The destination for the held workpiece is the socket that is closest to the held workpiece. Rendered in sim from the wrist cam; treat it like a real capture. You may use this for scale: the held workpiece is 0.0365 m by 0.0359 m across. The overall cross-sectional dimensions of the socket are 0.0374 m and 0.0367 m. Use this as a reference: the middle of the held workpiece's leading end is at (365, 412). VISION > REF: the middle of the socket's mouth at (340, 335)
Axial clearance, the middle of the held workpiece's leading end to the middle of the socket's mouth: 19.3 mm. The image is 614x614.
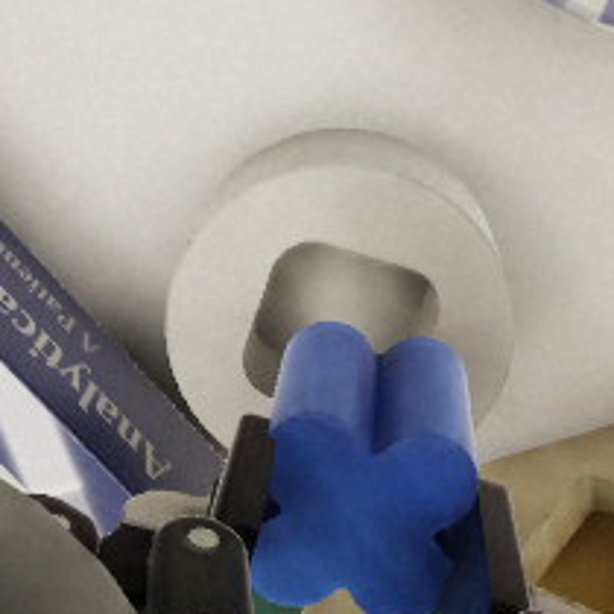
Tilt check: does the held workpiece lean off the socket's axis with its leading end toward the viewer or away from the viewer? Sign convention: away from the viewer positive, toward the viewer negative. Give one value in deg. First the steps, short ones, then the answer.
Leading end at (365, 412)
30 mm back along its center line: (360, 491)
If it were straight, that would be at (367, 491)
The difference has a component of 0.1 px toward the viewer
At about 5.11 px/mm, that's 0.1 / 5.11 = 0.0 mm
Its tail end leans asin(0.0 / 30) = 0° that way
=> 0
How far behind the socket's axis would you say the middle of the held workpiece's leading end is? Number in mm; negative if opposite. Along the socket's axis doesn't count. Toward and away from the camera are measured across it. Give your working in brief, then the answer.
Leading end at (365, 412), socket at (340, 335)
Gap along the axis ≈ 19.3 mm
Pushed straight in, it lands at (365, 371)
Its miss has a component of 36.4 px away from the viewer
Scale that way ≈ 4.33 px/mm
Offset = 36.4 / 4.33 = 8.4 mm
=> 8.4
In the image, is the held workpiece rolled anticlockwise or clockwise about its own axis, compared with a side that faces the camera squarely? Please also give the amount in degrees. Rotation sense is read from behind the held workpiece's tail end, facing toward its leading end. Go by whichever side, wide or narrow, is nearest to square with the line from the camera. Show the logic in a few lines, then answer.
Across its leading end, its midline runs from (276, 396) to (454, 429)
Square to the camera, that would run from (275, 406) to (456, 418)
So it's rolled about 7° clockwise
=> Clockwise, 7°
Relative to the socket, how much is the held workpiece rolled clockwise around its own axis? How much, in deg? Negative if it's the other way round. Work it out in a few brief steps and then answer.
Across its leading end, its midline runs from (276, 396) to (454, 429)
Matched to the socket, that would run from (279, 384) to (451, 440)
So it's rolled about 8° anticlockwise
=> -8
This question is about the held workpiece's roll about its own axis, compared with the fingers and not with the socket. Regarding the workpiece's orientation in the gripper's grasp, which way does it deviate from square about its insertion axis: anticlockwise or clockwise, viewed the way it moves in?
Anticlockwise
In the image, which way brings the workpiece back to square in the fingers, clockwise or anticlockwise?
clockwise
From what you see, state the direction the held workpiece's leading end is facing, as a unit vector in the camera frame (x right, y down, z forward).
[0.04, -0.33, 0.94]
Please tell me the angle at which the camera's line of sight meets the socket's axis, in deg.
23°
